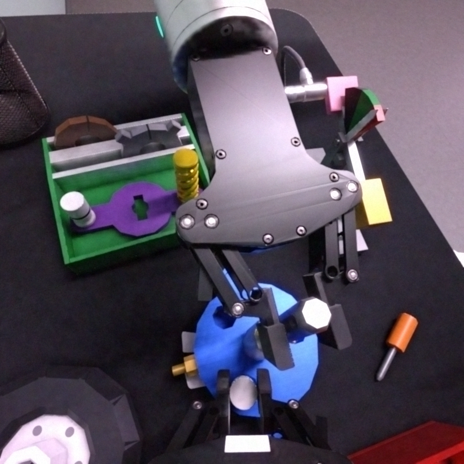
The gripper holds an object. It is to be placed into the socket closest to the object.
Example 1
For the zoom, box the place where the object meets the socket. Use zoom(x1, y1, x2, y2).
zoom(180, 330, 280, 430)
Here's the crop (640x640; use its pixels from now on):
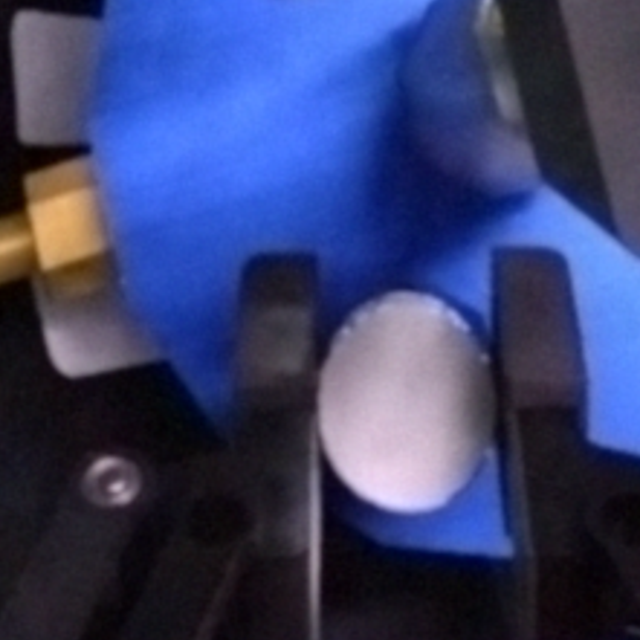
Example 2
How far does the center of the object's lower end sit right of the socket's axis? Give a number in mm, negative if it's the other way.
-2.1
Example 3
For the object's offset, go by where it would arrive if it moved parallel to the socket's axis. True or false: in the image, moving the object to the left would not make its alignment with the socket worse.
False
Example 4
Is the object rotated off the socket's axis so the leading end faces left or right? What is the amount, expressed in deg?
7.5° right
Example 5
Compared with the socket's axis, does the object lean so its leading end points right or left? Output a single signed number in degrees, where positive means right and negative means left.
7.5
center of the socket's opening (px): (418, 375)
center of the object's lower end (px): (404, 379)
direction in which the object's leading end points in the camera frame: [0.03, 0.42, 0.91]
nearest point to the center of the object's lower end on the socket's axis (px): (421, 376)
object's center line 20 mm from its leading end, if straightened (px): (430, 389)
